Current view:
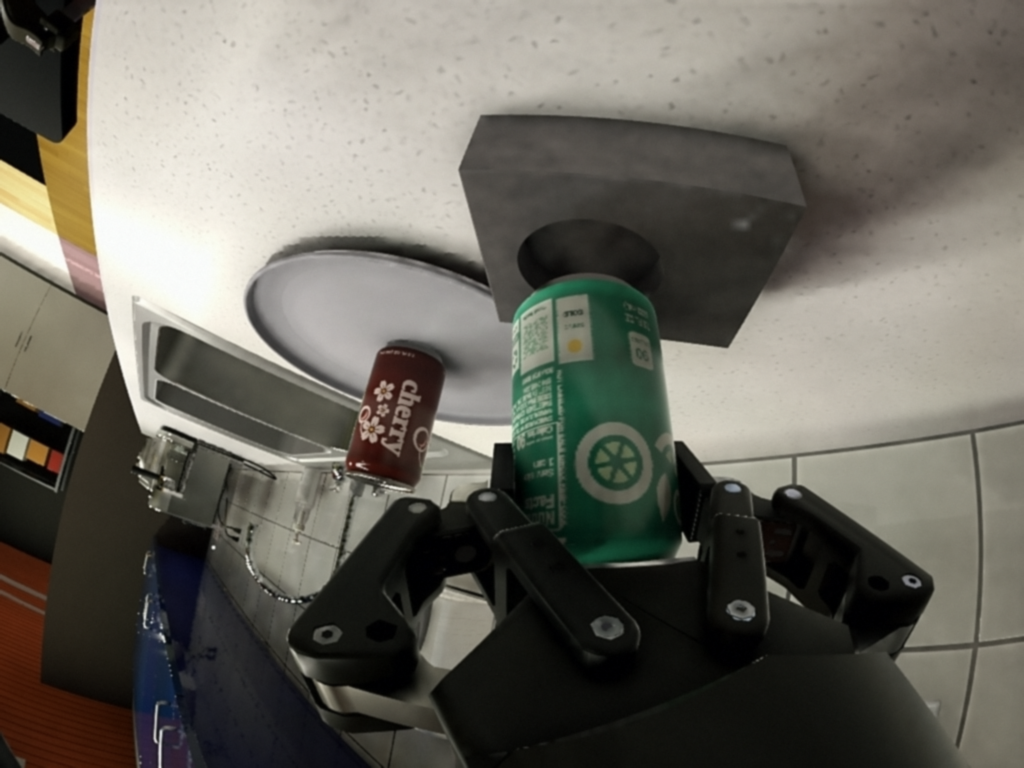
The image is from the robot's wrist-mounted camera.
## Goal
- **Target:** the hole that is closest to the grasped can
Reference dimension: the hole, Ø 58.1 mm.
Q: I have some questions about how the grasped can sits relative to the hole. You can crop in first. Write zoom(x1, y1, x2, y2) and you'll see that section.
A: zoom(280, 70, 780, 570)
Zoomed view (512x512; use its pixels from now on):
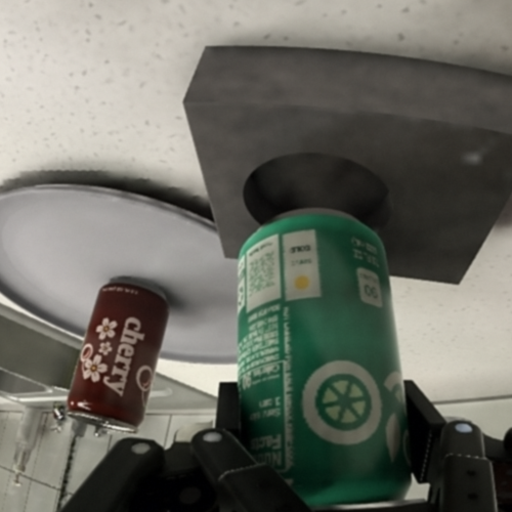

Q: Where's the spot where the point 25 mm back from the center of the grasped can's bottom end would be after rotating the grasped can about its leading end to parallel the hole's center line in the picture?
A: (303, 298)

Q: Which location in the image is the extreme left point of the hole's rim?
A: (243, 196)

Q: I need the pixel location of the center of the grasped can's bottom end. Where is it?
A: (310, 242)

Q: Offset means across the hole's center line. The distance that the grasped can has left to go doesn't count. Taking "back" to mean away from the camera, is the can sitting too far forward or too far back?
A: too far back

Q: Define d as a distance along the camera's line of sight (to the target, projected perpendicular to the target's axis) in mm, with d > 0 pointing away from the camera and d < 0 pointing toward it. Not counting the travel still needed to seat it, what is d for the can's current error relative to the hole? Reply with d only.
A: 13.1

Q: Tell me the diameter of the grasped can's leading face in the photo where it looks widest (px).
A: 117

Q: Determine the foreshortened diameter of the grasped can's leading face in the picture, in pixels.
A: 66

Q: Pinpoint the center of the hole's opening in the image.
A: (317, 205)

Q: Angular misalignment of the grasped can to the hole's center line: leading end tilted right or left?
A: left

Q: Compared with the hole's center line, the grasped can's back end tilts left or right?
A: right

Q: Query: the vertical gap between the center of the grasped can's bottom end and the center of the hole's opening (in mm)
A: 9.0

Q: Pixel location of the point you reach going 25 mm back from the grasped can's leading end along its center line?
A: (314, 298)

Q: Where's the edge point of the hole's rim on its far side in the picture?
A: (312, 245)

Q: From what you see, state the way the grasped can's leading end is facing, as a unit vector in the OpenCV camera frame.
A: [0.01, -0.91, 0.41]

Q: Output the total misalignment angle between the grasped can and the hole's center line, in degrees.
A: 9.9
